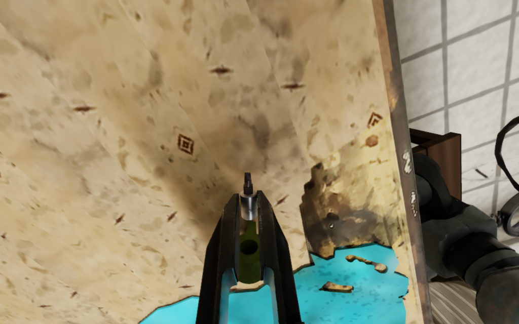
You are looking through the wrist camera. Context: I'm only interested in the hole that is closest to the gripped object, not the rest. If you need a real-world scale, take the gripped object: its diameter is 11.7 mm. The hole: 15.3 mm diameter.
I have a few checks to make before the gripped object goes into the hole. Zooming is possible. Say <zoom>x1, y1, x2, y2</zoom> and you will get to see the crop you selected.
<zoom>160, 160, 280, 280</zoom>
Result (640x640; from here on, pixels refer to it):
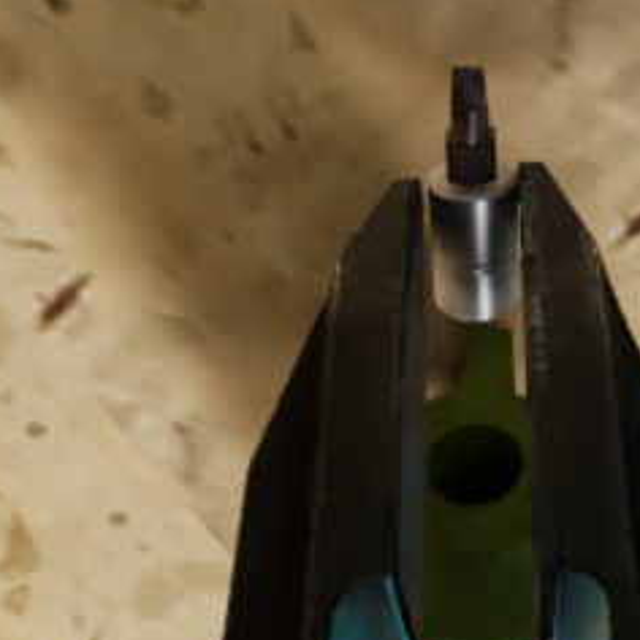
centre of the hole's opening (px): [474, 462]
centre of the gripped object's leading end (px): [477, 296]
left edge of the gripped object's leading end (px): [435, 299]
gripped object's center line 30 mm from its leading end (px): [469, 103]
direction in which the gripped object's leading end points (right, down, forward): [0.02, 0.93, 0.35]
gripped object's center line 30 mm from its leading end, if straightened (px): [467, 104]
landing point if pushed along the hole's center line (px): [487, 478]
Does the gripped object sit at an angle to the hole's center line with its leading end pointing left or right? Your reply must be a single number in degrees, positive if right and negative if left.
0
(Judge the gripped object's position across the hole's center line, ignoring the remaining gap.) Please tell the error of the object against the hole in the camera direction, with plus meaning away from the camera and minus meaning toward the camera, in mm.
-3.1 mm
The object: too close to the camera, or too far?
Too close
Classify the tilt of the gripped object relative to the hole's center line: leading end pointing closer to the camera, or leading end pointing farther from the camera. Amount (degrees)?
closer, 1°
